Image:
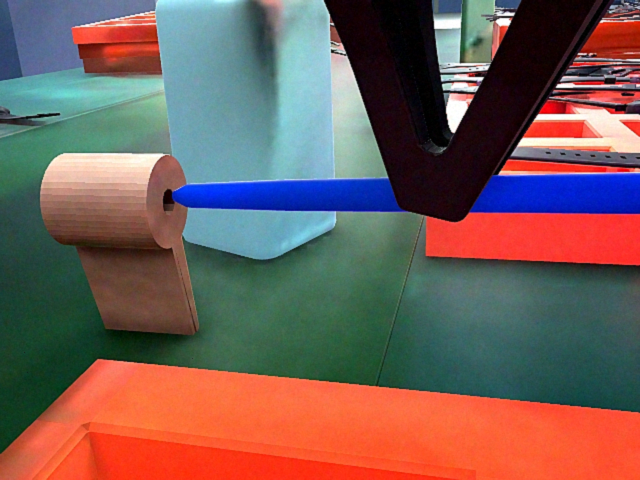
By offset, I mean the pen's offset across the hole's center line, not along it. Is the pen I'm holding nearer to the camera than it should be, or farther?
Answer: It's nearer than it should be.
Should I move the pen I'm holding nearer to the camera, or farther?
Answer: I should move it farther.
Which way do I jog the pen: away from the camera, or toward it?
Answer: away
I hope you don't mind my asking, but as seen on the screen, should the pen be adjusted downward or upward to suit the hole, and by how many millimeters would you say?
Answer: Downward, 2 mm
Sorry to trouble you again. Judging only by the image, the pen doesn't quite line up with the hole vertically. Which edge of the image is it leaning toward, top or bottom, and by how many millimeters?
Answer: Top, 2 mm
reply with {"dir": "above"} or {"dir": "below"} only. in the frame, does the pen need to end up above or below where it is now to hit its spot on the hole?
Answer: {"dir": "below"}
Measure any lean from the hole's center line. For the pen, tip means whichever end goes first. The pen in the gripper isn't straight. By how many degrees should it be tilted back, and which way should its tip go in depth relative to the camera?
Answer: 18°, tip toward the camera
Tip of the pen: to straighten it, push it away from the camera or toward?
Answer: Toward
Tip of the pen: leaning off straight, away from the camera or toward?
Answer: Away
